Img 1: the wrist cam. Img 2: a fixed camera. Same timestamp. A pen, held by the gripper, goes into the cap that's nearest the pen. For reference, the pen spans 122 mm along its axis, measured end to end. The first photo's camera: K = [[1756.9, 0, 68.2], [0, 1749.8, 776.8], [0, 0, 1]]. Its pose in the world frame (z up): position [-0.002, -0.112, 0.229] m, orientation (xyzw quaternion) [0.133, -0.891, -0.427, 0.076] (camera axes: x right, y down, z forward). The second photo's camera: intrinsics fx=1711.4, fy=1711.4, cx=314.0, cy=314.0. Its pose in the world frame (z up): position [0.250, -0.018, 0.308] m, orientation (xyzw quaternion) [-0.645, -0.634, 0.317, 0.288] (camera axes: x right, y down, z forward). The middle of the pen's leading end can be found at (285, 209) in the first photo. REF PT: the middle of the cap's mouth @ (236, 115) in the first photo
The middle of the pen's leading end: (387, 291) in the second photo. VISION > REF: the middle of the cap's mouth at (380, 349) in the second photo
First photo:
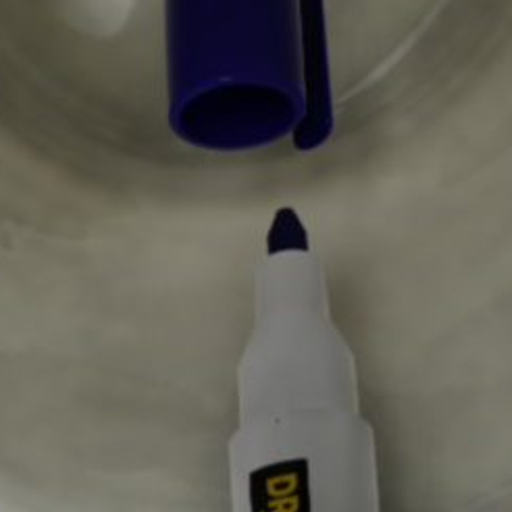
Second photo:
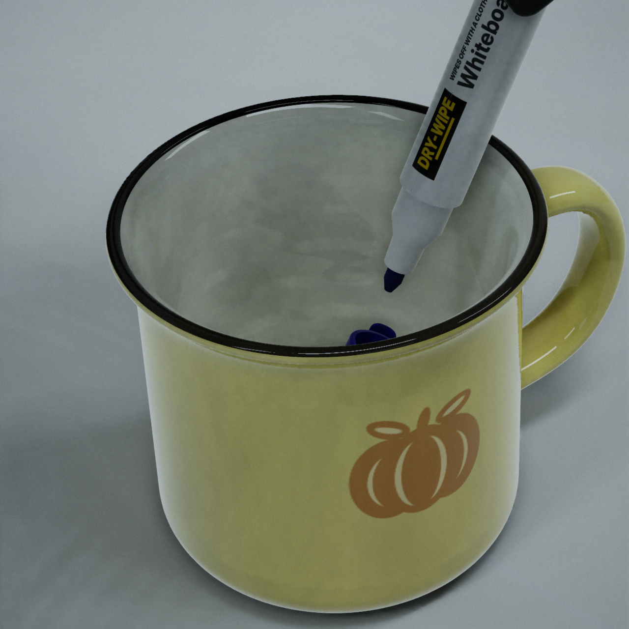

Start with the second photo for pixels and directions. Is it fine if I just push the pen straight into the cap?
No. Tilt the pen's tail end 5° right and 4° away from the camera, pivoting on its leading end. Shift the pen 5 mm right. Then guide it straight in.
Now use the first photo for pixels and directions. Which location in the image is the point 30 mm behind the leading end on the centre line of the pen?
(301, 454)
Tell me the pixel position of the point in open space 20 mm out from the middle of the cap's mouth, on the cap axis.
(245, 280)
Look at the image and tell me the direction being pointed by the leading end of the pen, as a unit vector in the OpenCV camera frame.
[-0.02, -0.96, 0.28]
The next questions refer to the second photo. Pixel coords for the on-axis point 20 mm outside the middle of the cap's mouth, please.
(418, 281)
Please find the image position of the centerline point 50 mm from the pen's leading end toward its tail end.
(466, 107)
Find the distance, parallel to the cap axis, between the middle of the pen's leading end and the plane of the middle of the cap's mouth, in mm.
13 mm
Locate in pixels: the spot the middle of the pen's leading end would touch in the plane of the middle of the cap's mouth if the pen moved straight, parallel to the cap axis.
(363, 335)
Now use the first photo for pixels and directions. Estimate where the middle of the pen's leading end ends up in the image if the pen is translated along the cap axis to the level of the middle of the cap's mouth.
(278, 100)
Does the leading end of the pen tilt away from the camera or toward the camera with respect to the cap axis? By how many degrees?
Away, 7°
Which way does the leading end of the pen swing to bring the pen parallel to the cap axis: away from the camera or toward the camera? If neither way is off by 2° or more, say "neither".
Toward
